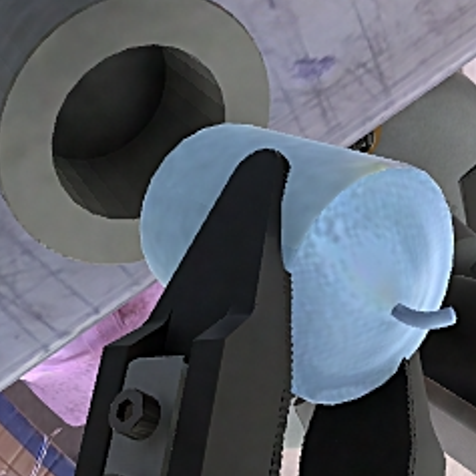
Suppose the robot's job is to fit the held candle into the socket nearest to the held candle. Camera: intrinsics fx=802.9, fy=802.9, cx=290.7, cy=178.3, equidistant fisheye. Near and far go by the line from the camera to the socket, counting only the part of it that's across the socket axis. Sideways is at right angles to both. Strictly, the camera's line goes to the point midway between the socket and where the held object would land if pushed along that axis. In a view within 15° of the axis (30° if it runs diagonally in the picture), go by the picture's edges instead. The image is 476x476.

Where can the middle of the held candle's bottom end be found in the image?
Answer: (215, 211)
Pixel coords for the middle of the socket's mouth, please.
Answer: (142, 135)
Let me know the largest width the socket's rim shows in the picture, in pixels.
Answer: 190
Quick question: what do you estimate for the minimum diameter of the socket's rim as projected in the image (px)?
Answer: 158
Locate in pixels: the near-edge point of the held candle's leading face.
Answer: (160, 157)
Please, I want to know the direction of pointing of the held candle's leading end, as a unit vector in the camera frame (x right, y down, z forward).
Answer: [-0.64, -0.26, 0.72]
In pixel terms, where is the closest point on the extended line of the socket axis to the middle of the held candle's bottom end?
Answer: (216, 209)
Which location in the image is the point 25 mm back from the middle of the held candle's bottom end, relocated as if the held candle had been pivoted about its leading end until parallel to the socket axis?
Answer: (287, 282)
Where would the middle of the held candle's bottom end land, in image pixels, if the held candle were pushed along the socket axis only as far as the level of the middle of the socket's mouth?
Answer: (141, 137)
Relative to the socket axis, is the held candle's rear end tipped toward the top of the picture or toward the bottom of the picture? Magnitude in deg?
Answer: 11° up
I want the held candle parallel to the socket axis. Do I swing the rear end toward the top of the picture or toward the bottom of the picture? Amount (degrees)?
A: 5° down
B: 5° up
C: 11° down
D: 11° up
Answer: C
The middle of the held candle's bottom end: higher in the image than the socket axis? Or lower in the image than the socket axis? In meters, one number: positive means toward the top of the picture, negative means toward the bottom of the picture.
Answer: -0.0004
